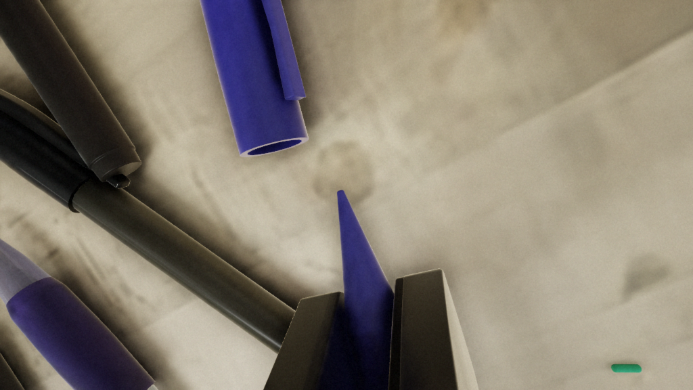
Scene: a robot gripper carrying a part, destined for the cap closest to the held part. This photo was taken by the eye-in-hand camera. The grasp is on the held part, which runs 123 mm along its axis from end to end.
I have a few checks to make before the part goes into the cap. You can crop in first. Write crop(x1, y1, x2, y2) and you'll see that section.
crop(210, 10, 540, 340)
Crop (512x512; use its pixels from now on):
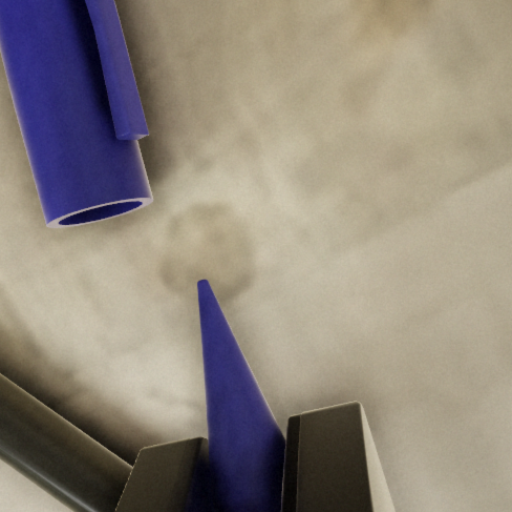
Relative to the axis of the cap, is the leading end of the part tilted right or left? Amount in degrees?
0 degrees
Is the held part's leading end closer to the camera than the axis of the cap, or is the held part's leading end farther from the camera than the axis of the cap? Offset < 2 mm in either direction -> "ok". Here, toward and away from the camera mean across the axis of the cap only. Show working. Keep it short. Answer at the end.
Leading end at (201, 279), cap at (100, 213)
Gap along the axis ≈ 9.8 mm
Pushed straight in, it lands at (175, 181)
Its miss has a component of 12.3 px closer to the camera
Scale that way ≈ 1.51 px/mm
Offset = 12.3 / 1.51 = 8.1 mm
Final answer: Closer
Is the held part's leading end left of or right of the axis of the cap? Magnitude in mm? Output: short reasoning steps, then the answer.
Leading end at (201, 279), cap at (100, 213)
Gap along the axis ≈ 9.8 mm
Pushed straight in, it lands at (175, 181)
Its miss has a component of 80.1 px right
Scale that way ≈ 9.79 px/mm
Offset = 80.1 / 9.79 = 8.2 mm
Final answer: Right, 8.2 mm
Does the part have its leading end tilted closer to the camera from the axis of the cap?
No
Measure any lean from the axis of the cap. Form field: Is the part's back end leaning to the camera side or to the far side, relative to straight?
The back end leans 6° to the camera side.
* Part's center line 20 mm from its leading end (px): (256, 485)
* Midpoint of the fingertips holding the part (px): (278, 508)
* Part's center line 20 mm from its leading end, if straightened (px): (255, 478)
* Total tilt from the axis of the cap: 6 degrees
